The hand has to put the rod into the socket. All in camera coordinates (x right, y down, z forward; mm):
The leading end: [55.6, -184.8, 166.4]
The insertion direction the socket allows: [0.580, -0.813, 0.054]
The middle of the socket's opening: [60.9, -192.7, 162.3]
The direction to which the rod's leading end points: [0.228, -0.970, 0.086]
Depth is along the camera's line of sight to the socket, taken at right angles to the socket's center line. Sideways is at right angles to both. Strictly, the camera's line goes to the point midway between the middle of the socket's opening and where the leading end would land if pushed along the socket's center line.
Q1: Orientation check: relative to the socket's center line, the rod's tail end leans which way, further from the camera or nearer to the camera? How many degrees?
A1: nearer, 11 degrees

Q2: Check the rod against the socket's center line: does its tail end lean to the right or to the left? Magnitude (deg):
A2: right, 20 degrees

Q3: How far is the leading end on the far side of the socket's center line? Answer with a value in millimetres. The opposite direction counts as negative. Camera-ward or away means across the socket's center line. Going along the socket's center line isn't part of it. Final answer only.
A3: 4.1
